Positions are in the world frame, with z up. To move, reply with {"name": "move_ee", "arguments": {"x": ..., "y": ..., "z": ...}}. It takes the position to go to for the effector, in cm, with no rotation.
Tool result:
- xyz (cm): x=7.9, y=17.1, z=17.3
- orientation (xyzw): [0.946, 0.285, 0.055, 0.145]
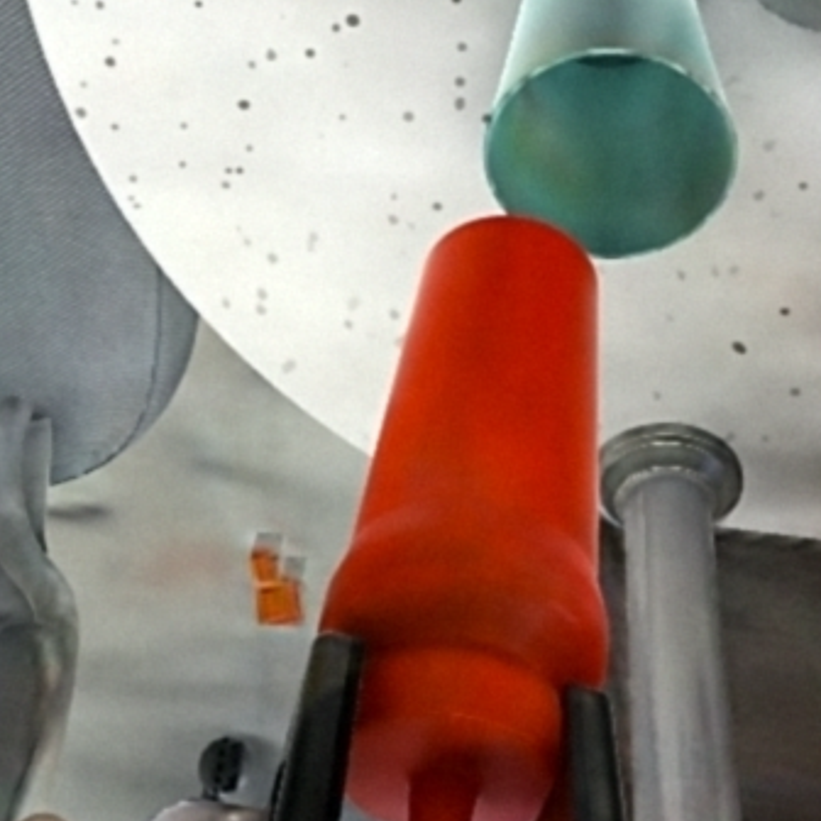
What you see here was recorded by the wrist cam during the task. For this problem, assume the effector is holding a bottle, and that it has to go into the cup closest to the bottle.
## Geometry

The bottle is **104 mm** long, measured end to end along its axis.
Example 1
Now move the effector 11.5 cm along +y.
{"name": "move_ee", "arguments": {"x": 7.9, "y": 28.6, "z": 17.3}}
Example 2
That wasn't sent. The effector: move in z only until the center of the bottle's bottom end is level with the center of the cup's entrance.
{"name": "move_ee", "arguments": {"x": 7.9, "y": 17.1, "z": 14.7}}
